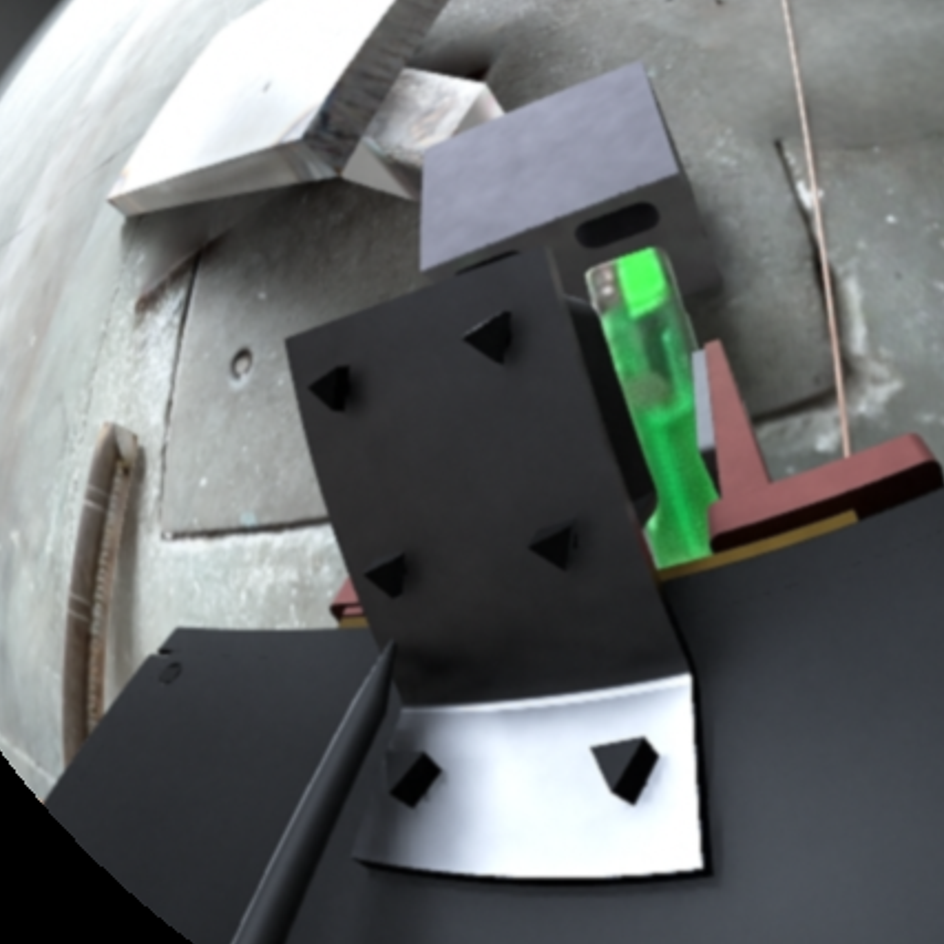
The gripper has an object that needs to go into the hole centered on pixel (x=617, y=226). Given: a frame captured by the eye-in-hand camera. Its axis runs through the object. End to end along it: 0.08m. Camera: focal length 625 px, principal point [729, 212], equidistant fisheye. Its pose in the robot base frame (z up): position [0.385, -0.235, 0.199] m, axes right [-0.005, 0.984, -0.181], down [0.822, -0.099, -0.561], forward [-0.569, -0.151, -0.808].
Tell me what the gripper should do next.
Swing the object's back end 7° toward the viewer, pivoting on its leading end. Shift the object 15.8 mm away from the viewer. Then slide it straight in.

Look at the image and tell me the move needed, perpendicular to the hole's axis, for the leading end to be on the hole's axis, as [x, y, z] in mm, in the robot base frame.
[0.9, -2.9, -15.5]

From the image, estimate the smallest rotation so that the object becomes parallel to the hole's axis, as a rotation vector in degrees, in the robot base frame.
[2, -7, 1]

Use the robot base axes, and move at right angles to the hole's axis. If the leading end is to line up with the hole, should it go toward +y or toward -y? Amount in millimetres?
2.9 mm -y

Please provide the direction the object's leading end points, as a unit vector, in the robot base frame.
[-0.95, -0.28, 0.13]
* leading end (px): [626, 265]
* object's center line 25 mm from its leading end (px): [650, 356]
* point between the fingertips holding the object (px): [660, 400]
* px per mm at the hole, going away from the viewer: 2.1
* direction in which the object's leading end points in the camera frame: [-0.30, -0.83, 0.48]

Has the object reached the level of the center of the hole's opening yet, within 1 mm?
no
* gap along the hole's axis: 25.5 mm
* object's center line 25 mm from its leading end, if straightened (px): [648, 351]
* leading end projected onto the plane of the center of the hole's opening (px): [609, 192]
